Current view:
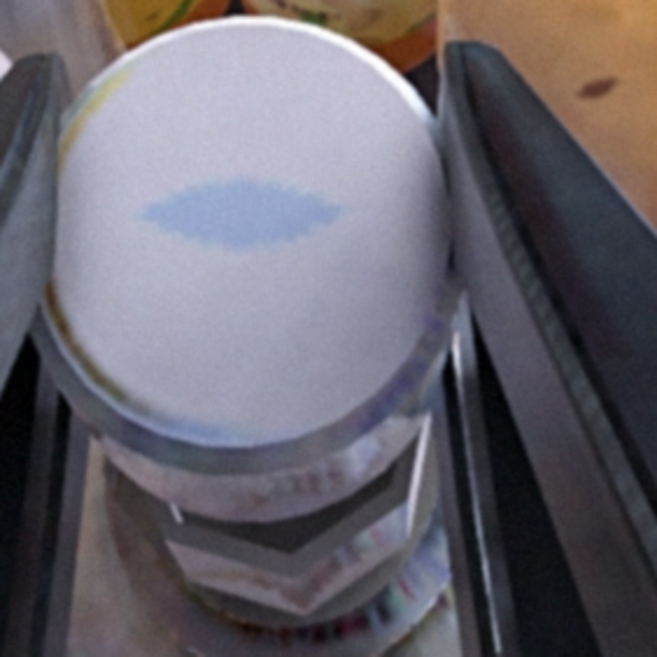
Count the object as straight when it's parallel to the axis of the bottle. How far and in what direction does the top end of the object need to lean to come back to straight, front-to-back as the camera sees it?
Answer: 5° away from the camera
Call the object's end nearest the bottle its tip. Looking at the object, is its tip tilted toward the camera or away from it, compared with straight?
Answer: away
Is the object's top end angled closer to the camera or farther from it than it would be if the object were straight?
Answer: It's angled closer to the camera.
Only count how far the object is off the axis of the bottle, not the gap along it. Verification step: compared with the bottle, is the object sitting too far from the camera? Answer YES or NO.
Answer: YES
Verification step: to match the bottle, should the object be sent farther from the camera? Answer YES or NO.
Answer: NO
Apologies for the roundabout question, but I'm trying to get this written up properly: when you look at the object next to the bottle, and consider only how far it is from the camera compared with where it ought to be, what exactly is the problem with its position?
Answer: It's too far from the camera
